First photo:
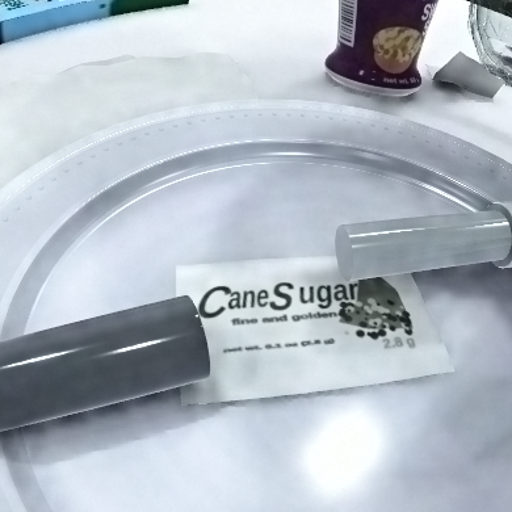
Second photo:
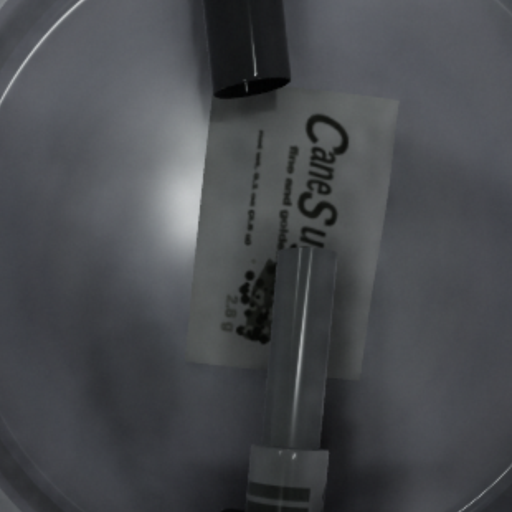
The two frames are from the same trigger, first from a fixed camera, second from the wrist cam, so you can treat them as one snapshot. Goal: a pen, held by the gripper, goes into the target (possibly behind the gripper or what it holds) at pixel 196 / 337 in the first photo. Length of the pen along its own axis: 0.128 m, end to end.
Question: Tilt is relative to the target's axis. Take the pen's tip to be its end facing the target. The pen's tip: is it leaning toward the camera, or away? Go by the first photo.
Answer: away
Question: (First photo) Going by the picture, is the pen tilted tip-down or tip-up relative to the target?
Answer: tip-up
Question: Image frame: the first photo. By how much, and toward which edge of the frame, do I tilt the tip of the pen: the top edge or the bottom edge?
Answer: 5° toward the bottom edge
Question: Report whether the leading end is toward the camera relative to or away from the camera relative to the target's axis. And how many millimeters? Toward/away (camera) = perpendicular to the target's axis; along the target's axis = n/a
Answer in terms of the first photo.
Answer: toward, 1 mm
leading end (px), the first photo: (343, 253)
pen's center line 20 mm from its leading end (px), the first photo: (435, 242)
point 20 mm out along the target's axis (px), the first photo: (301, 310)
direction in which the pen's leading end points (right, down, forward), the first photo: [-0.98, 0.15, -0.12]
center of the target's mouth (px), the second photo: (251, 88)
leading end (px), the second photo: (307, 252)
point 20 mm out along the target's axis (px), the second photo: (263, 199)
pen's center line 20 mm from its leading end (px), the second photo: (297, 361)
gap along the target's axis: 31 mm
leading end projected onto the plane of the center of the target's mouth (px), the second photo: (290, 74)
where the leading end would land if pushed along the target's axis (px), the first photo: (185, 286)
